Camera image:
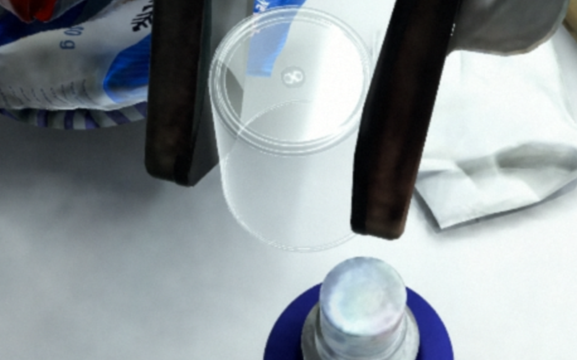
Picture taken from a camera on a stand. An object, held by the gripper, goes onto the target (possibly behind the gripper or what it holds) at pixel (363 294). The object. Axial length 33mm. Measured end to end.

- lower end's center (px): [305, 173]
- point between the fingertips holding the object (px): [285, 185]
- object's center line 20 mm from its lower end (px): [298, 121]
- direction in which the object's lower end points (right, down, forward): [-0.06, 0.30, 0.95]
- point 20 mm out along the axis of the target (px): [364, 255]
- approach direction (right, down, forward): [-0.04, 0.43, 0.90]
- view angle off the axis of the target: 20°
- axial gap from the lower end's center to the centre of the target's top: 33 mm
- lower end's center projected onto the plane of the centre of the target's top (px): [314, 251]
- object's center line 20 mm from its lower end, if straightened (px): [297, 104]
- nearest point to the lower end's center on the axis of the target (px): [366, 225]
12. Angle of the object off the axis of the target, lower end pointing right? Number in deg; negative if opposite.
0
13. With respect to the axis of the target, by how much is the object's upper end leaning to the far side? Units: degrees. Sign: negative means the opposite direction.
-8
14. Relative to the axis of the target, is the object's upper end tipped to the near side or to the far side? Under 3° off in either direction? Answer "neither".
near side
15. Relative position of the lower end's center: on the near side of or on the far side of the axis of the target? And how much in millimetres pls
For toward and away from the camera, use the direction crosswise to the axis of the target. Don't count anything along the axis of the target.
far side, 10 mm
